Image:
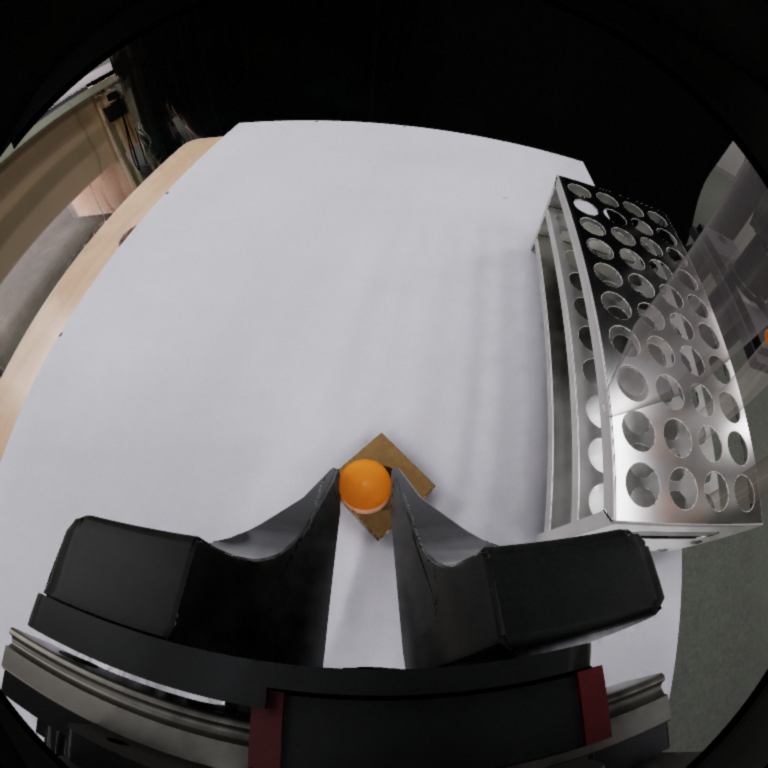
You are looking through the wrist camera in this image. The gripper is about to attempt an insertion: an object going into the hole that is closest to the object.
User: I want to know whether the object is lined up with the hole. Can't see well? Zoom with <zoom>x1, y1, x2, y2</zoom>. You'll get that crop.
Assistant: <zoom>260, 400, 410, 550</zoom>
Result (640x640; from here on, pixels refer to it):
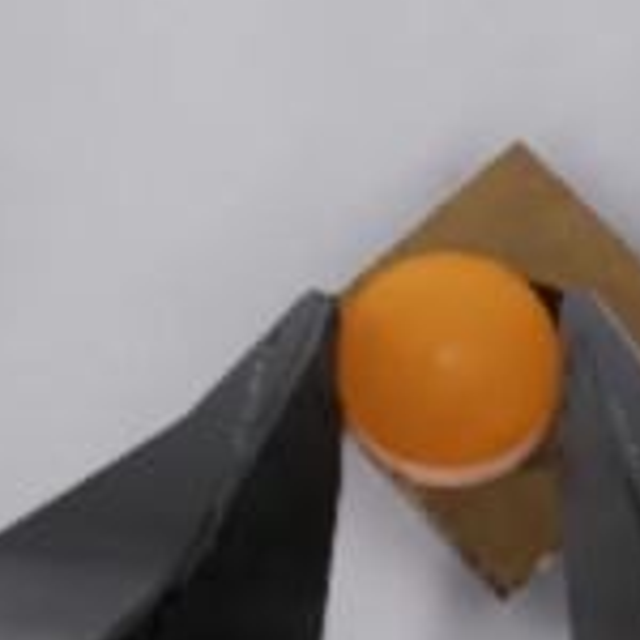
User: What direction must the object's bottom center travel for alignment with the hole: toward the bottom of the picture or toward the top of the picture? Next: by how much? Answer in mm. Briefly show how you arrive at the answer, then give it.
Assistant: Bottom at [450, 381], hole at [518, 374]
Gap along the axis ≈ 27.3 mm
Pushed straight in, it lands at [454, 433]
Its miss has a component of 60.0 px toward the bottom of the picture
Scale that way ≈ 8.41 px/mm
Offset = 60.0 / 8.41 = 7.1 mm
Answer: Up, 7.1 mm
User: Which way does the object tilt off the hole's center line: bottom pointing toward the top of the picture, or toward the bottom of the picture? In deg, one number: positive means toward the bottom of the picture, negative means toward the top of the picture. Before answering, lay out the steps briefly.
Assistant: Bottom at [450, 381]
10 mm back along its center line: [447, 359]
If it were straight, that would be at [449, 357]
The difference has a component of 1.6 px toward the bottom of the picture
At about 10.46 px/mm, that's 1.6 / 10.46 = 0.2 mm
Its rear end leans asin(0.2 / 10) = 1° that way, so its bottom points toward the top of the picture
Answer: -1
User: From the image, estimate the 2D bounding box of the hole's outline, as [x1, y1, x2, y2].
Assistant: [419, 280, 617, 471]
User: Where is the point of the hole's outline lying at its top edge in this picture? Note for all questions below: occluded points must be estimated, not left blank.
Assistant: [518, 280]
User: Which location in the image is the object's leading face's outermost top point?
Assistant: [452, 279]
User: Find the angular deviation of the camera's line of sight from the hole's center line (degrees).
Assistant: 13°
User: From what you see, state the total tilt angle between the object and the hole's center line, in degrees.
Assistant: 1°
